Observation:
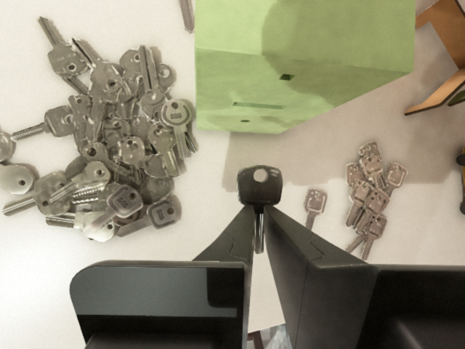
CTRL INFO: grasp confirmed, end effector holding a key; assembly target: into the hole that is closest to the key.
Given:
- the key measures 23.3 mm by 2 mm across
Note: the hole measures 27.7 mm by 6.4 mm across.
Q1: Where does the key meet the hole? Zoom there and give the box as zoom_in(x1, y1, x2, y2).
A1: zoom_in(110, 59, 400, 349)
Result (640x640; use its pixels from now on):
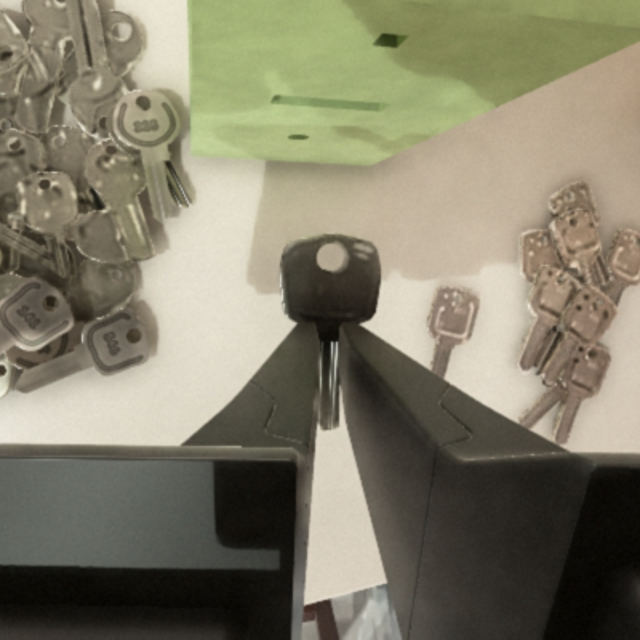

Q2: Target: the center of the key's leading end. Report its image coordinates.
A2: [331, 233]

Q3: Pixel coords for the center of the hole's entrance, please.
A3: [330, 103]

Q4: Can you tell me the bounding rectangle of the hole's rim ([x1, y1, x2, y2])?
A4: [269, 94, 391, 111]

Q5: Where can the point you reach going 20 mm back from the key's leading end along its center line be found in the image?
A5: [329, 319]

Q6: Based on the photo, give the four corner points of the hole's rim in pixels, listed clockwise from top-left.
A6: [274, 94], [391, 103], [380, 111], [269, 103]

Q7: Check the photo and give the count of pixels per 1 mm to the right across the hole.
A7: 4.3

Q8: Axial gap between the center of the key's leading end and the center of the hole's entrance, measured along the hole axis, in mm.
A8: 30.4 mm

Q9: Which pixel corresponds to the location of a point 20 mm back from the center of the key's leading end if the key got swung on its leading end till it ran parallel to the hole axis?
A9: [329, 321]

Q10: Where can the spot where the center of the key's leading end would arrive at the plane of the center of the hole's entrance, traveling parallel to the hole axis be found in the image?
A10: [334, 99]

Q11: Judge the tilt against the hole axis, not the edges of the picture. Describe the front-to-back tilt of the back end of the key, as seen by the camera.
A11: Leaning away from the camera

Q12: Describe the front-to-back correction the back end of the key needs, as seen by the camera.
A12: Leaning toward the camera

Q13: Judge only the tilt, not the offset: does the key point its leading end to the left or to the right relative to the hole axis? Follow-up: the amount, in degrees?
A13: 0°

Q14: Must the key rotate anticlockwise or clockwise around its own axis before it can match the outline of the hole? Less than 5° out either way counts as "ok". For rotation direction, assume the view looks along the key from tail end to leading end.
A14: Clockwise

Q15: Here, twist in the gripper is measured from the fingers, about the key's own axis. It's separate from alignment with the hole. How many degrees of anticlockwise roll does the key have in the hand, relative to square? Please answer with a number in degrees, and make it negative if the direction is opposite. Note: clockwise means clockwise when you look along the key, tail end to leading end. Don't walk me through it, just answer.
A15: -1

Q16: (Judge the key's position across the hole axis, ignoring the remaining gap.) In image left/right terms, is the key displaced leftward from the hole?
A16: No

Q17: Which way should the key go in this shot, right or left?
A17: It should go left.

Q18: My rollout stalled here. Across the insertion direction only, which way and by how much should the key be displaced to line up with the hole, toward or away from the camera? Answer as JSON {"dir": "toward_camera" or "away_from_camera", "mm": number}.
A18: {"dir": "away_from_camera", "mm": 3.1}

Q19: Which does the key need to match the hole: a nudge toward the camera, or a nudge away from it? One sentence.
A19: It needs a nudge away from the camera.
